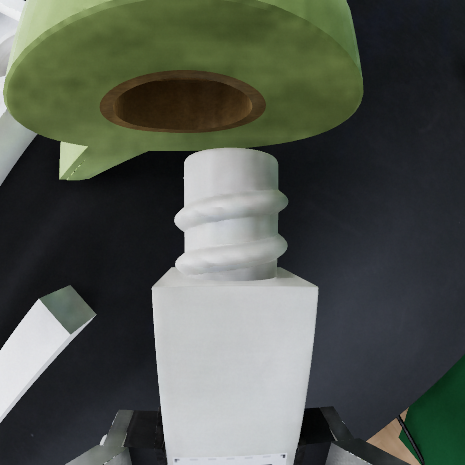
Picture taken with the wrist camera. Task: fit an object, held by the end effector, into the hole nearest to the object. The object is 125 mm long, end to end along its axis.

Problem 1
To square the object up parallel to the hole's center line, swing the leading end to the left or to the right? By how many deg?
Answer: 0.2° right

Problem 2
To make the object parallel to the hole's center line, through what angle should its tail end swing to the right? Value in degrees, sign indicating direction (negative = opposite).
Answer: -0.2

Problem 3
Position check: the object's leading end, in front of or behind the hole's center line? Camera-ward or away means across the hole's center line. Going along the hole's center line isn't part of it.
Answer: behind

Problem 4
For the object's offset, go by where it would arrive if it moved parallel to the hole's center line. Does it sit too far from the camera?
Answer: Yes.

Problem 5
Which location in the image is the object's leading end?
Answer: (231, 158)

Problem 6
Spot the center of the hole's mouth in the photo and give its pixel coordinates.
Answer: (182, 108)

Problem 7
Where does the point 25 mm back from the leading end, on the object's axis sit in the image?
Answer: (231, 270)

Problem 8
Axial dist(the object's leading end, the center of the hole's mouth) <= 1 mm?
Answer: no

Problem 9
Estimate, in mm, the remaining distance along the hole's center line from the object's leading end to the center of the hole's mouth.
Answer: 11.0 mm

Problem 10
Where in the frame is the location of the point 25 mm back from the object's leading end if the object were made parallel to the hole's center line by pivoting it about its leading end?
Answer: (230, 270)

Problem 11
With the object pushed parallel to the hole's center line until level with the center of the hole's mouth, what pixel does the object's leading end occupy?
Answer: (230, 114)
